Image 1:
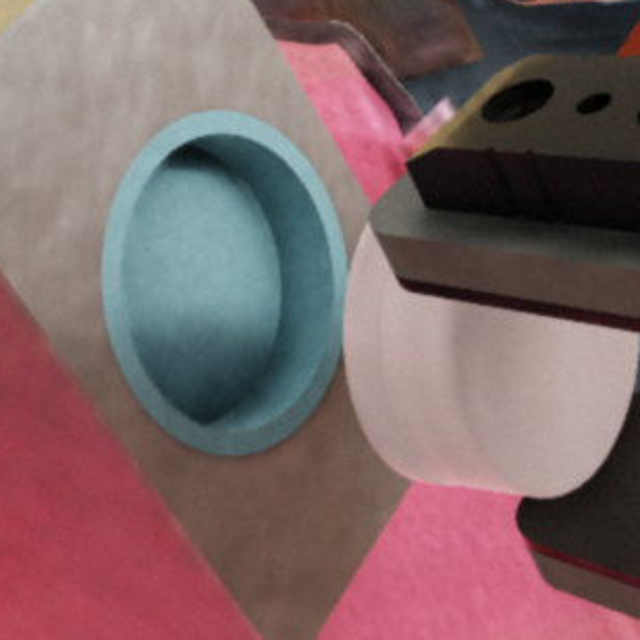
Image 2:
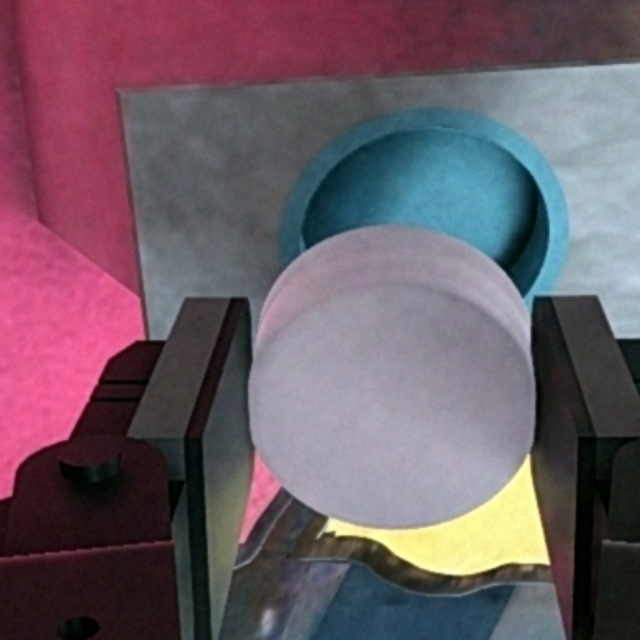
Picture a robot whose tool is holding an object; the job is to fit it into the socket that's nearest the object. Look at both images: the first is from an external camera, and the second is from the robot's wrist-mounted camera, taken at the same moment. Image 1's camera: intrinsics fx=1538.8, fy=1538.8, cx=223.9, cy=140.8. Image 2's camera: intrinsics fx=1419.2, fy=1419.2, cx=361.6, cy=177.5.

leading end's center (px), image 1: (438, 322)
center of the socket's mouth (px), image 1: (234, 280)
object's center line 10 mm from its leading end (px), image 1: (523, 328)
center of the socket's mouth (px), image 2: (425, 240)
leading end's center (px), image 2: (394, 344)
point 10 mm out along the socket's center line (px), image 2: (433, 278)
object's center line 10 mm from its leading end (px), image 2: (392, 393)
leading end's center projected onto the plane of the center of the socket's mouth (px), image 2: (377, 236)
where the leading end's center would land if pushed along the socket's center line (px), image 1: (256, 329)
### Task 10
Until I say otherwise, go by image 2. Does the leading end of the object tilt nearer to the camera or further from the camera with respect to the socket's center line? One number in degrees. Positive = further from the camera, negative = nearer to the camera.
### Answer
1
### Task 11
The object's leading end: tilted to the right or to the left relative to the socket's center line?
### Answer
right
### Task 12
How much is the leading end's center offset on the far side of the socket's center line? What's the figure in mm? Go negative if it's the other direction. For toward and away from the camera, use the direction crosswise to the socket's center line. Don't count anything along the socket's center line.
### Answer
-2.0
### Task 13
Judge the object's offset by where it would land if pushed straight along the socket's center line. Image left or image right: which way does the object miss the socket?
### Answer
Image left
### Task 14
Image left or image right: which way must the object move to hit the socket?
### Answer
Image right
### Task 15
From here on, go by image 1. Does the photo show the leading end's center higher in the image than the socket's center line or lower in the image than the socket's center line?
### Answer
lower
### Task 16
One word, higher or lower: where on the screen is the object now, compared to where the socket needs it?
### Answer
lower
